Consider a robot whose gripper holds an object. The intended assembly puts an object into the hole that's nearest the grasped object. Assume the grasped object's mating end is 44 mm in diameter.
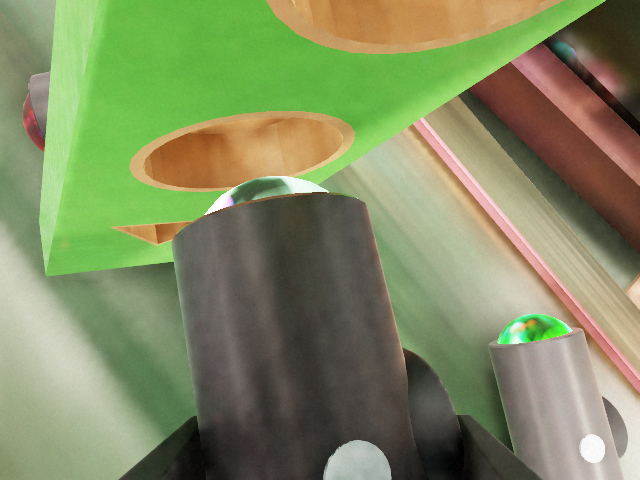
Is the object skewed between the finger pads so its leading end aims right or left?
Left
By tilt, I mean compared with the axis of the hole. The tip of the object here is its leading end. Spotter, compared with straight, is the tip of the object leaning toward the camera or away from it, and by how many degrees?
Away from the camera, 5.0°
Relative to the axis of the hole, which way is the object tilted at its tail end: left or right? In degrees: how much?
0.6° right
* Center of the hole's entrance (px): [246, 158]
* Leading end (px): [262, 183]
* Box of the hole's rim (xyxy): [143, 117, 342, 188]
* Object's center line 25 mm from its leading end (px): [283, 290]
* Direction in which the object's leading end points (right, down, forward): [-0.21, -0.95, 0.22]
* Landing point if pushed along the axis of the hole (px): [257, 156]
